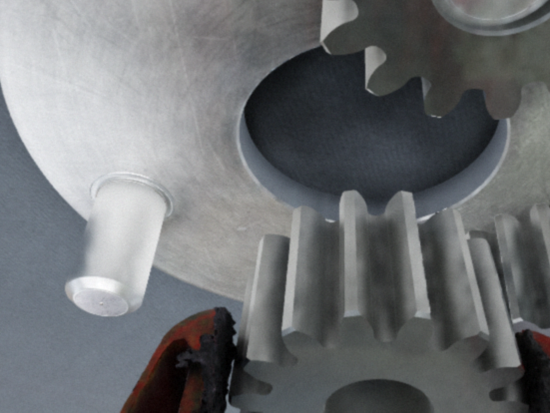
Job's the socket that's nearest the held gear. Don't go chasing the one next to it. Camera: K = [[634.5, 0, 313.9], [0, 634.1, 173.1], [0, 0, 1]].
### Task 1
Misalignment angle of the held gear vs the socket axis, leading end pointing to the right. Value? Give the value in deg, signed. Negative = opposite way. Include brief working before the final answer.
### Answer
Leading end at (371,285)
20 mm back along its center line: (376,382)
If it were straight, that would be at (372,398)
The difference has a component of 4.1 px to the right
At about 6.67 px/mm, that's 4.1 / 6.67 = 0.6 mm
Its rear end leans asin(0.6 / 20) = 2° that way, so its leading end points to the left
=> -2

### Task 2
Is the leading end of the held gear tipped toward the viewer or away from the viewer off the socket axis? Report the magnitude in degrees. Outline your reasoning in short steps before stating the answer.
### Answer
If it were straight, the held gear would be seen about 59° from end-on
It's seen about 46° from end-on
Its rear end leans 59 - 46 = 13° toward the viewer, so its leading end points away from the viewer
=> away, 13°

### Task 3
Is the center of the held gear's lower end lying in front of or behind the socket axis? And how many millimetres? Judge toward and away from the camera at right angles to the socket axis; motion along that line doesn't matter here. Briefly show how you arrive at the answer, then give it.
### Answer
Leading end at (371,285), socket at (370,147)
Gap along the axis ≈ 25.8 mm
Pushed straight in, it lands at (369,173)
Its miss has a component of 25.6 px away from the viewer
Scale that way ≈ 3.43 px/mm
Offset = 25.6 / 3.43 = 7.5 mm
=> behind, 7.5 mm
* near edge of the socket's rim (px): (369,38)
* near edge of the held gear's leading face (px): (368,187)
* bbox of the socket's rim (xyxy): [239, 40, 507, 226]
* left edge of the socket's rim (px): (239,149)
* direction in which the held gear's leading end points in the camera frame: [0.03, -0.58, 0.81]
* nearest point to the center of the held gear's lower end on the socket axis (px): (372,261)
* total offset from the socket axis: 7.5 mm
